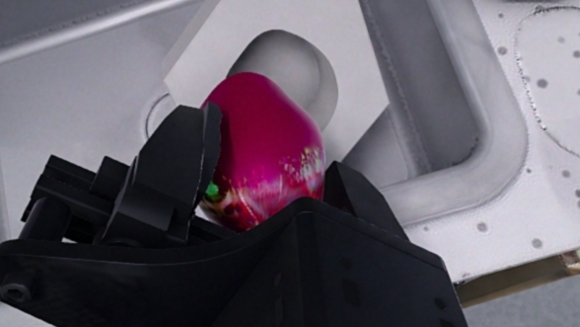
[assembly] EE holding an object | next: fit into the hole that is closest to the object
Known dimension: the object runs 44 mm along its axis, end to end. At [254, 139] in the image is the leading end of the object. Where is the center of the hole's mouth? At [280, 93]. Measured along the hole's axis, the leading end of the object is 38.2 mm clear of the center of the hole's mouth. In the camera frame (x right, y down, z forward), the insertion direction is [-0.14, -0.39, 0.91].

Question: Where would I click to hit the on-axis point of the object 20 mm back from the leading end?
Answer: [255, 175]
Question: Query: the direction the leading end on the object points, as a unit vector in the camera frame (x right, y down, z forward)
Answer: [0.00, -0.54, 0.84]
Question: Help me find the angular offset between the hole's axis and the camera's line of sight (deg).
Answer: 19
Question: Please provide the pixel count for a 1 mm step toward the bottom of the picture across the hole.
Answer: 2.7
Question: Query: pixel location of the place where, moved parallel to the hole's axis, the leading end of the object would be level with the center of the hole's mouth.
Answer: [236, 105]
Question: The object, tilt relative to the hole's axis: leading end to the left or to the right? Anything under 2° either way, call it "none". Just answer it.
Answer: Right
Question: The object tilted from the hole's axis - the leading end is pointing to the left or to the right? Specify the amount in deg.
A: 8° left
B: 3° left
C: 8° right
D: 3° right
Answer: C
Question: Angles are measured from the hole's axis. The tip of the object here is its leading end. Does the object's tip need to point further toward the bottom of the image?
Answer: Yes
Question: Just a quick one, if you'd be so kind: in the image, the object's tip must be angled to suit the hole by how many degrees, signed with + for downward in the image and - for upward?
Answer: +10°
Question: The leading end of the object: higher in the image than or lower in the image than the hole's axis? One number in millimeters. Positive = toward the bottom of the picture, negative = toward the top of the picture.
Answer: 4.0
